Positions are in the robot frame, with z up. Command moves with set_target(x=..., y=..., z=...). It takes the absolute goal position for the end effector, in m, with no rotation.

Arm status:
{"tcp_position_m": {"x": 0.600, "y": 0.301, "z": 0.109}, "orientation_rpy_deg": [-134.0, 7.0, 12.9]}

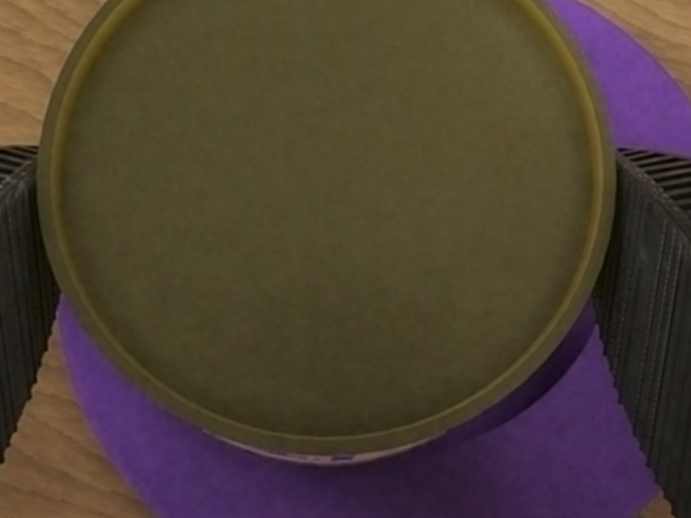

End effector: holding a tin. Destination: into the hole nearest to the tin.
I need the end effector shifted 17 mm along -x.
set_target(x=0.583, y=0.301, z=0.109)
